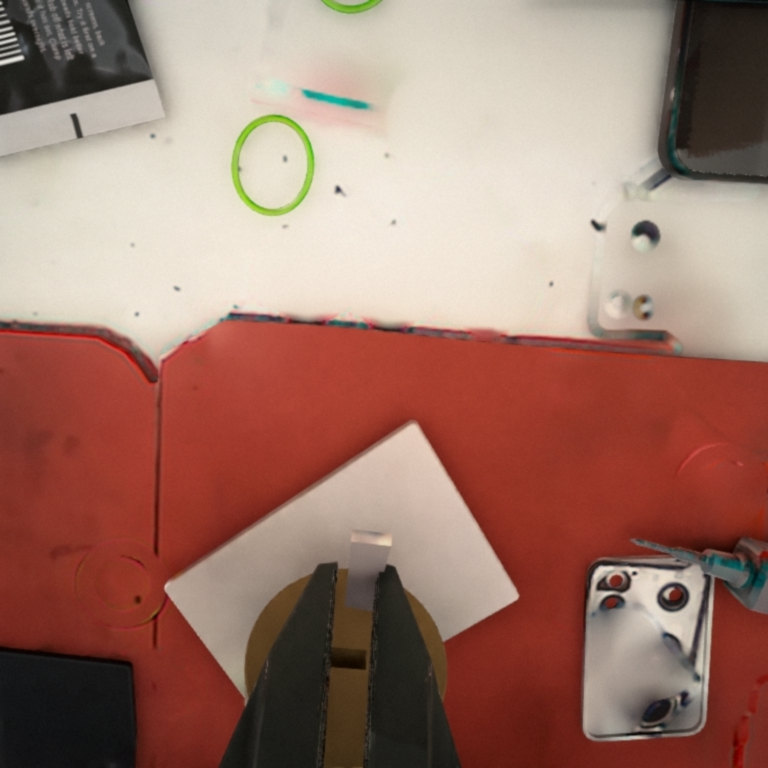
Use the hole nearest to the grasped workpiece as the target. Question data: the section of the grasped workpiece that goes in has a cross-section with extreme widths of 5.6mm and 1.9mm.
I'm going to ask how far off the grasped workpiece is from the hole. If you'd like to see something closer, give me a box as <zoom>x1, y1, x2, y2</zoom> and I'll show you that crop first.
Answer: <zoom>210, 488, 490, 768</zoom>
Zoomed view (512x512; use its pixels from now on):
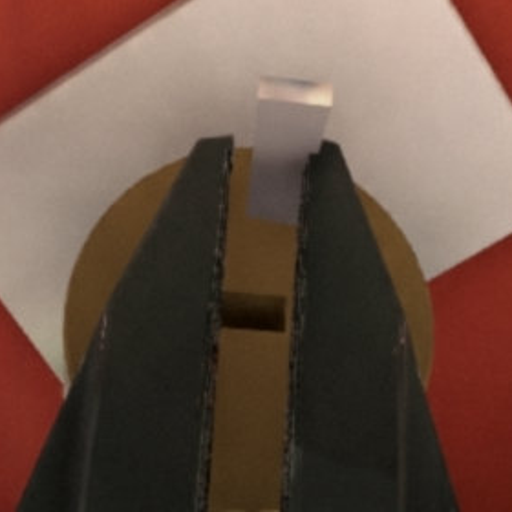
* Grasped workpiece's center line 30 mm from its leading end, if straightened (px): (315, 44)
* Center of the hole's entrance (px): (252, 311)

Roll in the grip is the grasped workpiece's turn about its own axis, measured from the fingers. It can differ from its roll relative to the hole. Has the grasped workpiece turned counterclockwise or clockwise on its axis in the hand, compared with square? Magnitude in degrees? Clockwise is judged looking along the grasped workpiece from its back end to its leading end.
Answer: Clockwise, 0.9 degrees

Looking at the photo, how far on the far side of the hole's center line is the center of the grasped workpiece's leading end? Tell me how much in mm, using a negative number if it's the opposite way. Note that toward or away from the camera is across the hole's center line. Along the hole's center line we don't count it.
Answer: -4.1

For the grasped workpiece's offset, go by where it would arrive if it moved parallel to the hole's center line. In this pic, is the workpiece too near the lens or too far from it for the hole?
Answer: Too near
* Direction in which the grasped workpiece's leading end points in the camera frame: [-0.09, 0.58, 0.81]

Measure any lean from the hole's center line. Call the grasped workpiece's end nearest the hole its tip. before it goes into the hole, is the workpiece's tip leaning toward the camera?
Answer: no

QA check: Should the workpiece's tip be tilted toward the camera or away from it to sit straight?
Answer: The tip should be tilted 9.4° toward the camera.
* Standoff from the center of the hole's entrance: 32.4 mm
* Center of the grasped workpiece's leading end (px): (275, 214)

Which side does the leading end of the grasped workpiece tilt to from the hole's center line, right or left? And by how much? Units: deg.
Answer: Right, 0.4 degrees
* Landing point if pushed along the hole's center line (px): (245, 345)
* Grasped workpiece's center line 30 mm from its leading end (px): (300, 96)
